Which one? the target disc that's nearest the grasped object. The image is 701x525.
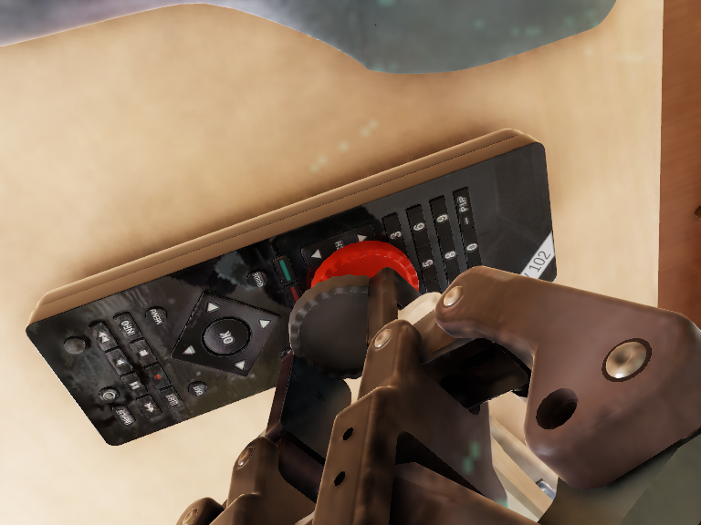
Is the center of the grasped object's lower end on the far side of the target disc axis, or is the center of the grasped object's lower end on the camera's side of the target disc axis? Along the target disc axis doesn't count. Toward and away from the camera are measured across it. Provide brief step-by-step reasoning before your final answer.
Leading end at (346, 322), target disc at (367, 297)
Gap along the axis ≈ 11.4 mm
Pushed straight on, it lands at (338, 299)
Its miss has a component of 9.1 px towards the camera
Scale that way ≈ 2.66 px/mm
Offset = 9.1 / 2.66 = 3.4 mm
Final answer: camera's side
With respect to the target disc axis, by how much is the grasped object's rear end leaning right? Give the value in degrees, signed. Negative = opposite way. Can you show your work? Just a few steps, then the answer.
Leading end at (346, 322)
10 mm back along its center line: (351, 344)
If it were straight, that would be at (355, 343)
The difference has a component of 4.4 px left
At about 3.69 px/mm, that's 4.4 / 3.69 = 1.2 mm
Its rear end leans asin(1.2 / 10) = 7° that way, so its leading end points right
Final answer: -7
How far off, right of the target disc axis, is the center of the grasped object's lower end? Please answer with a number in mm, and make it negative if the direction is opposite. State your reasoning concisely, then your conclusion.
Leading end at (346, 322), target disc at (367, 297)
Gap along the axis ≈ 11.4 mm
Pushed straight on, it lands at (338, 299)
Its miss has a component of 28.1 px left
Scale that way ≈ 3.32 px/mm
Offset = 28.1 / 3.32 = 8.5 mm
Final answer: -8.5
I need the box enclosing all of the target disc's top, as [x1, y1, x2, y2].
[314, 249, 418, 341]
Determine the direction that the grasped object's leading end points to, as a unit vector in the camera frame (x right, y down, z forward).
[-0.12, -0.53, 0.84]
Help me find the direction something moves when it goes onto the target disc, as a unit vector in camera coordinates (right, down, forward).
[-0.23, -0.50, 0.83]
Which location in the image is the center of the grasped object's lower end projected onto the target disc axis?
(377, 318)
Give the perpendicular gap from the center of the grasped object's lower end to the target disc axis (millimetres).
9.1 mm
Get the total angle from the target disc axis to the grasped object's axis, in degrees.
7°
